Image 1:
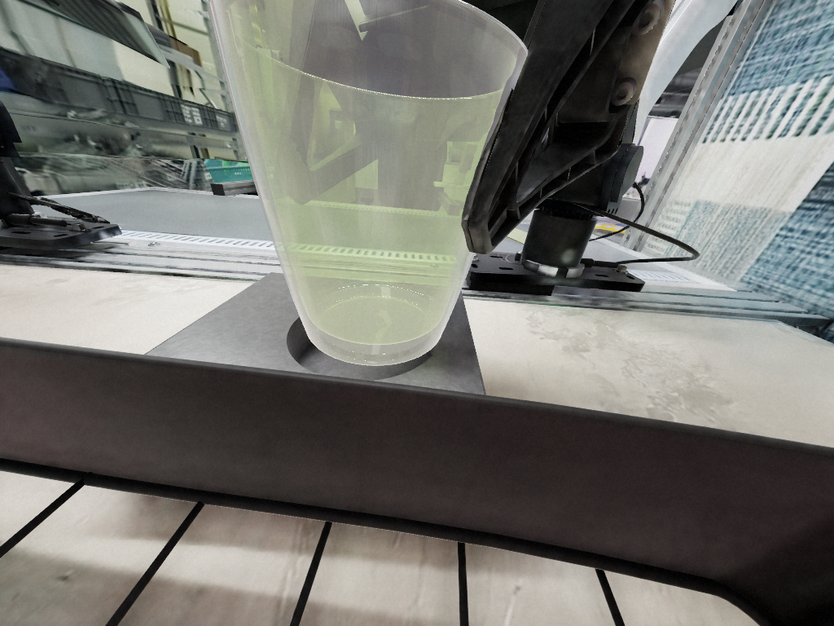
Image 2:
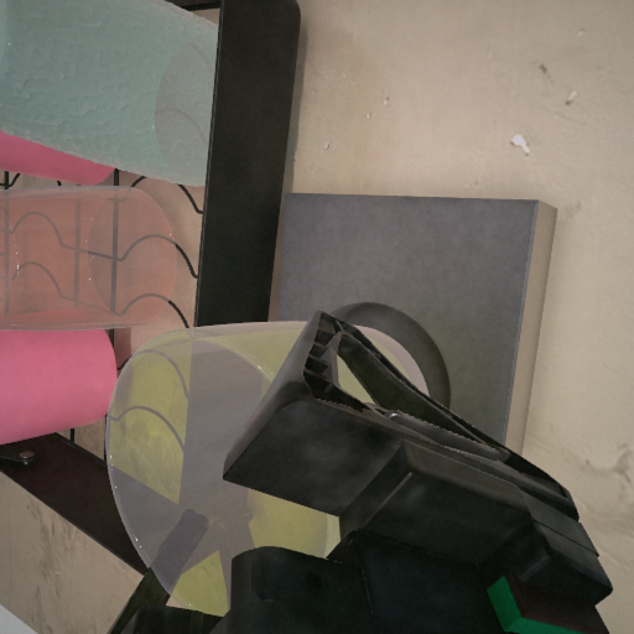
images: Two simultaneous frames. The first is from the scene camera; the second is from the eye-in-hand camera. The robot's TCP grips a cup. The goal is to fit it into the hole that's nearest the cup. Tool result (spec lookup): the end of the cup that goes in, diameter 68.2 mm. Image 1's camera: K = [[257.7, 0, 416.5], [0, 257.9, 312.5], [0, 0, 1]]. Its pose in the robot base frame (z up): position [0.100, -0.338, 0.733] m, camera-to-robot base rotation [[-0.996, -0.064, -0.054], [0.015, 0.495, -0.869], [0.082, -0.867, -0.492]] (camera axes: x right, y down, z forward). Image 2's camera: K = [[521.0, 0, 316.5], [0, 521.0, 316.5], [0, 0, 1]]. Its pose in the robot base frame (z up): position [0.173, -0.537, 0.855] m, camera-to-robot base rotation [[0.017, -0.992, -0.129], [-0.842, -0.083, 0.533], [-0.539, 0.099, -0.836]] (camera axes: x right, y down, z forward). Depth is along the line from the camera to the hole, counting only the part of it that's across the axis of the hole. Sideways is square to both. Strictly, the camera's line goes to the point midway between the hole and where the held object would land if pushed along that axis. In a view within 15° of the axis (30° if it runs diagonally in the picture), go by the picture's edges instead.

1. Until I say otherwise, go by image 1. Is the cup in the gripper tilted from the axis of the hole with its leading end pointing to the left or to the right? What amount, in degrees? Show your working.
Leading end at (376,323)
50 mm back along its center line: (380,210)
If it were straight, that would be at (377,210)
The difference has a component of 3.1 px to the right
At about 2.71 px/mm, that's 3.1 / 2.71 = 1.1 mm
Its rear end leans asin(1.1 / 50) = 1° that way, so its leading end points to the left
Answer: 1° left

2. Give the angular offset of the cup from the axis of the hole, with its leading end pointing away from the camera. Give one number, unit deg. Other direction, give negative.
0

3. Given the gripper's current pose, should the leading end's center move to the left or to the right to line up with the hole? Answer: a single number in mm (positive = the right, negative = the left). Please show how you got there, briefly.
Leading end at (376,323), hole at (367,328)
Gap along the axis ≈ 3.8 mm
Pushed straight in, it lands at (376,330)
Its miss has a component of 9.7 px to the right
Scale that way ≈ 2.13 px/mm
Offset = 9.7 / 2.13 = 4.6 mm
Answer: -4.6

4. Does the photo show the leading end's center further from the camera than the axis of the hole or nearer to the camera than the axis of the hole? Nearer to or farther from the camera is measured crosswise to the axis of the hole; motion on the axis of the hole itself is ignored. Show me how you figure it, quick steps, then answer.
Image 1: leading end at (376,323), hole at (367,328)
Image 2: leading end at (360,398), hole at (368,385)
Let g be the gap along the axis, d the offset away from image 1's camera, and s the offset to the right in image 1
s ≈ 4.6 mm
In image 1 it looks 1.9 mm out along the axis: 0.84 g + 0.55 d - 0.01 s = 1.9
In image 2 it looks 5.1 mm out along the axis: 0.5 g - 0.8 d + 0.33 s = 5.1
Solving: g = 3.7 mm, d = -2.1 mm
Answer: nearer
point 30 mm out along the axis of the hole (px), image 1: (366,268)
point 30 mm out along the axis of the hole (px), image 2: (331,402)
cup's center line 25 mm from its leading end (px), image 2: (329,415)
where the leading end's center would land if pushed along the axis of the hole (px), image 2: (365,396)

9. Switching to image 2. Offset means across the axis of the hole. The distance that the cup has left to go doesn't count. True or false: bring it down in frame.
False

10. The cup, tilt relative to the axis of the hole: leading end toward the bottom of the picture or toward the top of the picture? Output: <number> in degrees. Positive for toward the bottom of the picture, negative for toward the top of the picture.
-1
